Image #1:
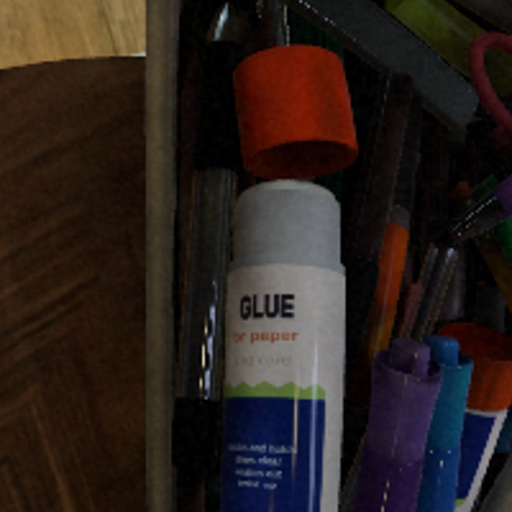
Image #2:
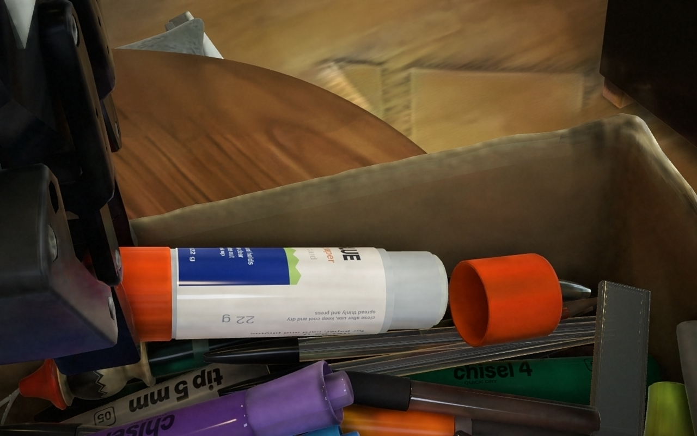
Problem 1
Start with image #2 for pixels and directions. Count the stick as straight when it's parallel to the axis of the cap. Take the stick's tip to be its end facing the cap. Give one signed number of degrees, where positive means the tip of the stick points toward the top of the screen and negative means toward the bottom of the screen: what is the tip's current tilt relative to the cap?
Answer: -6

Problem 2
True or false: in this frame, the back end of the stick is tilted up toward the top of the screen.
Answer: True

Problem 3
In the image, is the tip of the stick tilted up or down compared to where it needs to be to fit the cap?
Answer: down

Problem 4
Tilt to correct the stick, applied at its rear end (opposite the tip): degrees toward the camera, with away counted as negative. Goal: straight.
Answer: 4°

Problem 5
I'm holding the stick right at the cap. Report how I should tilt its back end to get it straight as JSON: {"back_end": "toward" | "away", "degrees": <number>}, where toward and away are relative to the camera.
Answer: {"back_end": "toward", "degrees": 4}

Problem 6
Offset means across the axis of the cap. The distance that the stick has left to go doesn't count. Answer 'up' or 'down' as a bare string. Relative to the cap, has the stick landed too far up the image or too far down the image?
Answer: up

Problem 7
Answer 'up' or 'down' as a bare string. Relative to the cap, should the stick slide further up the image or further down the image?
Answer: down

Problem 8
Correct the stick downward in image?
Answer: Yes

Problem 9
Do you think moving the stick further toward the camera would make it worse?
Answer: No

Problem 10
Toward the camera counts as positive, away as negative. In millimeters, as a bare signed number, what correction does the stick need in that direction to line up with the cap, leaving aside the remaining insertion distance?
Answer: 1.4
